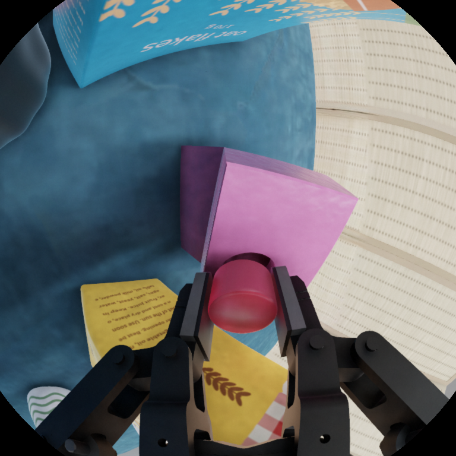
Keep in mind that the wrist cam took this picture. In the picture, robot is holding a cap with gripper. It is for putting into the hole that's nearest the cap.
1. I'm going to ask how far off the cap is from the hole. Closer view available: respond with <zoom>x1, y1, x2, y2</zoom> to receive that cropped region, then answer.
<zoom>180, 210, 310, 340</zoom>
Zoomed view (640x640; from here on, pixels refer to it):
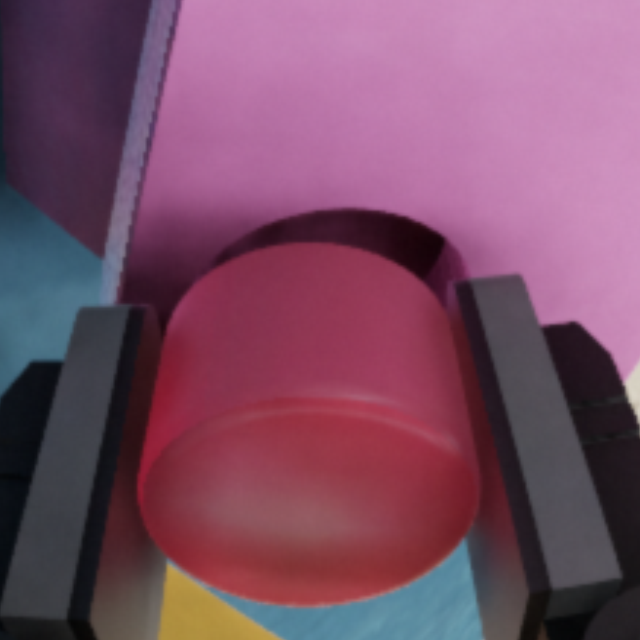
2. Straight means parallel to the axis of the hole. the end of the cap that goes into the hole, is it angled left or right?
right
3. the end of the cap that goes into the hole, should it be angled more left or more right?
left
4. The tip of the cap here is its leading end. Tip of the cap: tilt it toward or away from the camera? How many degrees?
Toward, 9°
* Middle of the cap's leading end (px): [308, 362]
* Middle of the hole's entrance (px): [330, 319]
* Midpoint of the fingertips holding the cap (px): [307, 405]
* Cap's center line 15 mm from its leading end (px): [309, 471]
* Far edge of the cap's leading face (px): [322, 460]
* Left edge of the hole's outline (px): [185, 340]
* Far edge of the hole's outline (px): [341, 407]
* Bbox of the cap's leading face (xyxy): [163, 242, 453, 461]
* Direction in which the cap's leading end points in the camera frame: [0.06, -0.41, 0.91]
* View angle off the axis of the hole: 48°
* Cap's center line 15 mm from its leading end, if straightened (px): [324, 485]
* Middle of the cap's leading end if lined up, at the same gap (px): [336, 359]
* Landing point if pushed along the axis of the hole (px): [303, 323]
